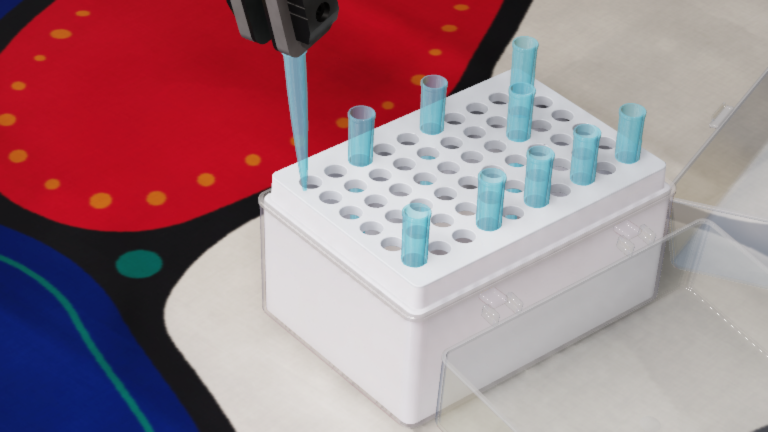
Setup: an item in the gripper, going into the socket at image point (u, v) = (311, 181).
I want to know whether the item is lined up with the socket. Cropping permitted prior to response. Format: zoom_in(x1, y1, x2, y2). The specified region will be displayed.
zoom_in(240, 110, 370, 240)
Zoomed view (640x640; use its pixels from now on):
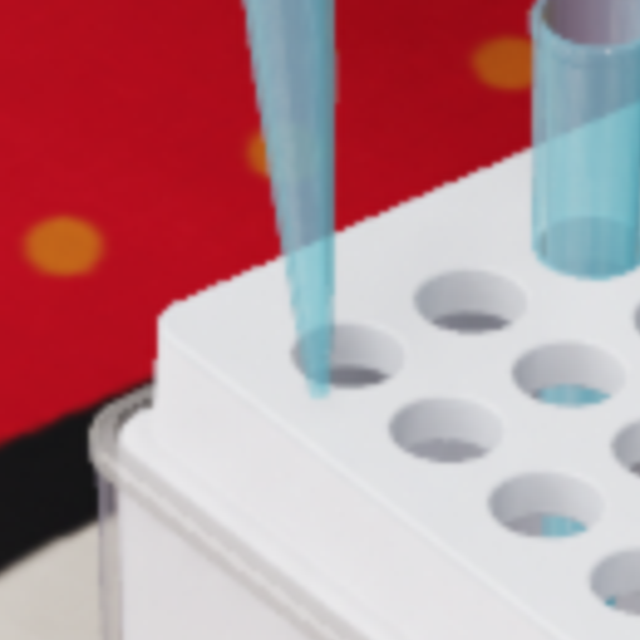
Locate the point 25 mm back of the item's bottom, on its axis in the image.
(295, 71)
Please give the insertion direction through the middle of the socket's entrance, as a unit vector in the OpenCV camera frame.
[-0.03, 0.80, 0.59]
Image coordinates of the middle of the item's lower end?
(319, 393)
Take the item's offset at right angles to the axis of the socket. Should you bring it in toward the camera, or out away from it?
Out away from it
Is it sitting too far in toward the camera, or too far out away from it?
Too far in toward the camera
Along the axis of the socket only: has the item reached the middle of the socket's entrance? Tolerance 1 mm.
yes
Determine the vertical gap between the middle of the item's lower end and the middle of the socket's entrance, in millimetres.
0.3 mm
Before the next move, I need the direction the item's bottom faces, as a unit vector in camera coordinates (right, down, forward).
[0.04, 0.84, 0.54]
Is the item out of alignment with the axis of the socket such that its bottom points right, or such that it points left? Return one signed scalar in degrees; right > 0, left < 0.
+4.4
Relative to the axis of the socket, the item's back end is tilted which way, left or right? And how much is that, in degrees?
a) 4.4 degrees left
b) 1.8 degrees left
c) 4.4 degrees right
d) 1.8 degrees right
a
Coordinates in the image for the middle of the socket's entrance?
(349, 353)
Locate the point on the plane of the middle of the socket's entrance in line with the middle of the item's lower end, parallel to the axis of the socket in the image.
(319, 397)
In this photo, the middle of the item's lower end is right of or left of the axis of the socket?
left
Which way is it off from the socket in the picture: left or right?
Left
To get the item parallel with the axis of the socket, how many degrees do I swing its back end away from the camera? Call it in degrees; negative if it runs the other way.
-3.5
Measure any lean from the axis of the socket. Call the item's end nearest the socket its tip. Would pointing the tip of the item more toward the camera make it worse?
Yes
